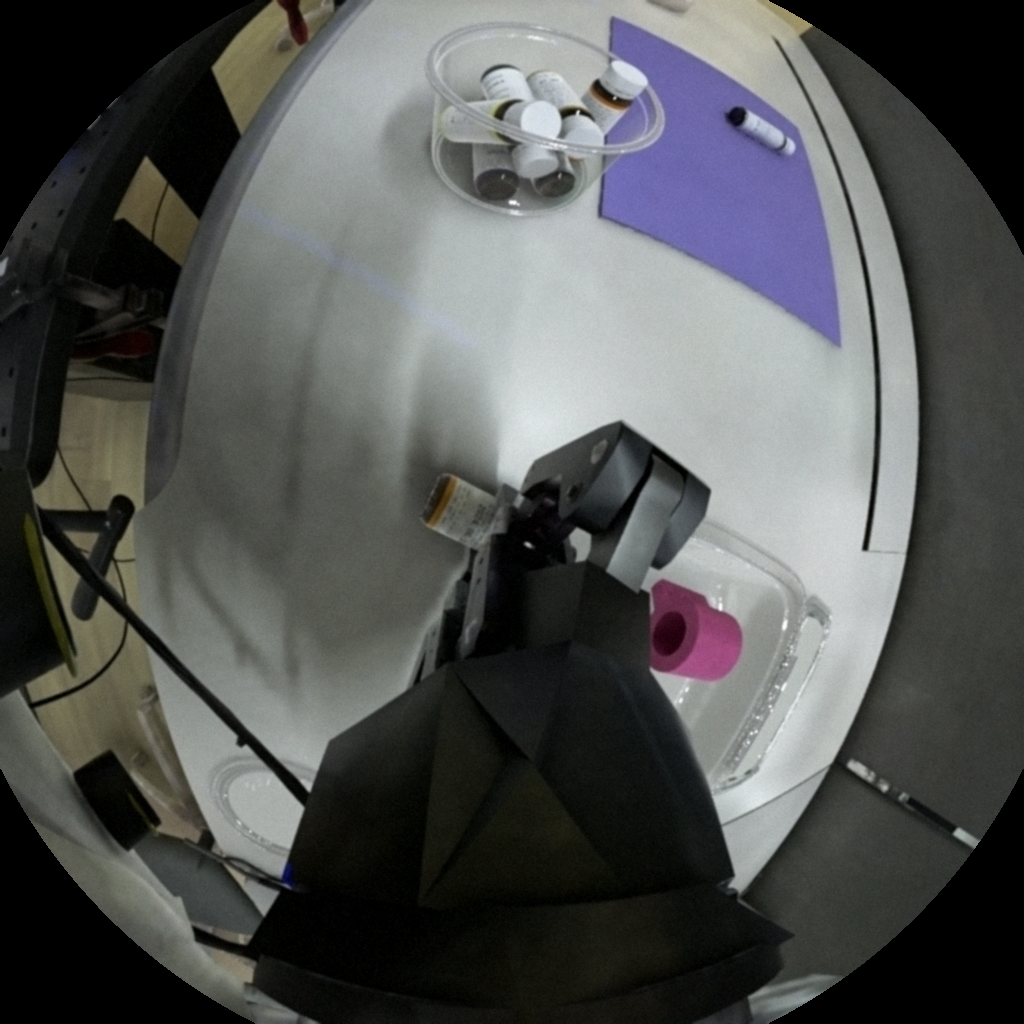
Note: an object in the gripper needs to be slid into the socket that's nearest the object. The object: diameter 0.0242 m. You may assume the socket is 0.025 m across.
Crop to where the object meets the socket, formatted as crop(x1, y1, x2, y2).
crop(340, 350, 810, 820)
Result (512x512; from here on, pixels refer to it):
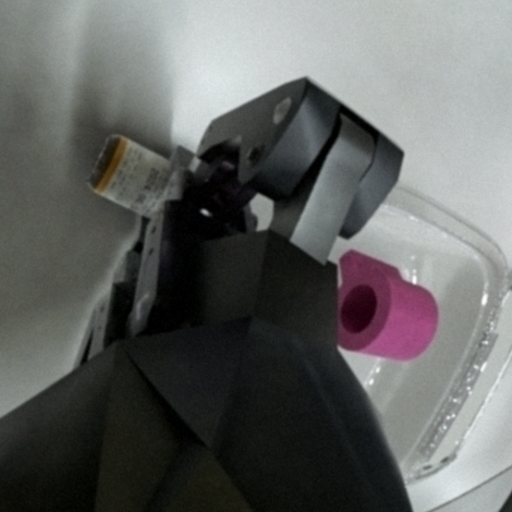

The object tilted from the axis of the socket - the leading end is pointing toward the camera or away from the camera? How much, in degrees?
0.6° away

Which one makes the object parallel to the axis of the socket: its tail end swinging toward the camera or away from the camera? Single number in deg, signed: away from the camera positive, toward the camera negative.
0.6

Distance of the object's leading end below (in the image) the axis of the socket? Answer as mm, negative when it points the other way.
-16.3

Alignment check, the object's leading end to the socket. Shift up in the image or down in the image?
down

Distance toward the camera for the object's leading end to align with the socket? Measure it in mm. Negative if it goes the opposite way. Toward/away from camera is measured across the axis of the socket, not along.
8.7

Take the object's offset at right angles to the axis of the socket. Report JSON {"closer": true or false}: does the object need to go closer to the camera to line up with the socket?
{"closer": true}

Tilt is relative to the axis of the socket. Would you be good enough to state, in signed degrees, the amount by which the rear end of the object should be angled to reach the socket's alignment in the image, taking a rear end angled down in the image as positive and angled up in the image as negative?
+4.7°

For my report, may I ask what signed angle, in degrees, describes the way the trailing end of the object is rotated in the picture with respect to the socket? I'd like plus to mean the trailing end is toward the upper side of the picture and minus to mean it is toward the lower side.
+4.7°

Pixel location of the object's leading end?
x=245, y=232

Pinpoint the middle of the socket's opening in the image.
x=358, y=308

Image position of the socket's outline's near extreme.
x=374, y=314

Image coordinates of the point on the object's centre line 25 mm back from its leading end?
x=196, y=208

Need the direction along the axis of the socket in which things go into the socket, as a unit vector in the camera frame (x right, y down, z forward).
[0.89, 0.37, 0.27]

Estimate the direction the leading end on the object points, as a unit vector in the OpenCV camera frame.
[0.85, 0.44, 0.27]

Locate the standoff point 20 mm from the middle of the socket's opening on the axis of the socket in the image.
x=328, y=299

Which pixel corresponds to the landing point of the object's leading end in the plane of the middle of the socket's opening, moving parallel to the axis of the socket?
x=358, y=274

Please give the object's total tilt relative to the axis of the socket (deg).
4.7
